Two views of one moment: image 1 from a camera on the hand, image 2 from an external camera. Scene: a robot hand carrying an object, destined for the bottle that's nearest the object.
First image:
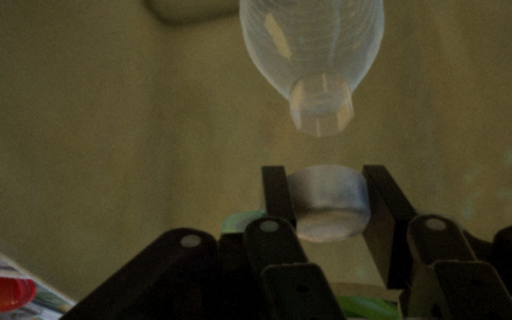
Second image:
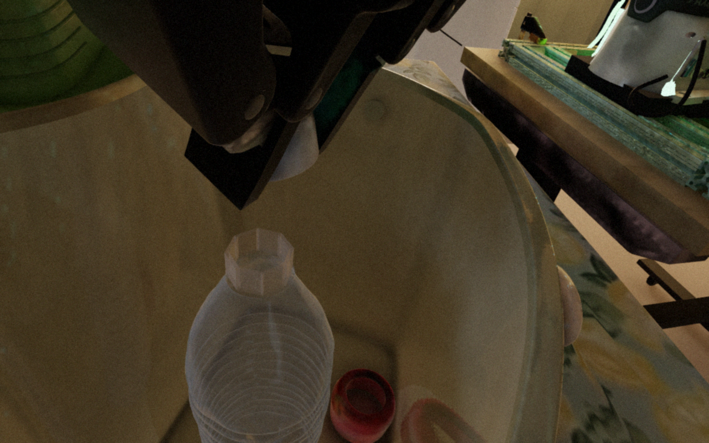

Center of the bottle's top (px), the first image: [322, 115]
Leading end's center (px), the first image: [322, 185]
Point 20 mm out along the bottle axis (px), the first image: [326, 154]
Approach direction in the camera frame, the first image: [0.01, -0.73, 0.68]
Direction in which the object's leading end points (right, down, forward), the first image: [-0.02, -0.86, 0.51]
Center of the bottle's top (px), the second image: [259, 250]
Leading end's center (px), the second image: [270, 160]
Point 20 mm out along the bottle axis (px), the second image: [259, 203]
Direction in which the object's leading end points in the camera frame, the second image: [0.06, 0.82, 0.57]
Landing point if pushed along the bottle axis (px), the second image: [269, 248]
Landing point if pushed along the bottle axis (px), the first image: [315, 111]
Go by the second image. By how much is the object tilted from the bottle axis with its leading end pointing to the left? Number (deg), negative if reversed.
-11
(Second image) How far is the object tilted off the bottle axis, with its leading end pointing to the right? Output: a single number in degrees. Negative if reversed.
11
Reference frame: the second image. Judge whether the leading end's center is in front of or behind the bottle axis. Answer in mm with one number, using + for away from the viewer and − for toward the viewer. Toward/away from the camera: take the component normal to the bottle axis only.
0.8
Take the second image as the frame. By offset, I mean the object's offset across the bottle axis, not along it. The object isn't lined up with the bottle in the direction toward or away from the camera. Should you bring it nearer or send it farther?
Nearer
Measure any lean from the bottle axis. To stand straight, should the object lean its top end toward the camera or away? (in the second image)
toward
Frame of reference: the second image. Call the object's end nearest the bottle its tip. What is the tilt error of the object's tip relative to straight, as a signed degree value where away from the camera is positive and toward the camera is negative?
-6°
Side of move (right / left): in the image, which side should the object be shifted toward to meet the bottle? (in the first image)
Right
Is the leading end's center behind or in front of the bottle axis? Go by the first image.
In front
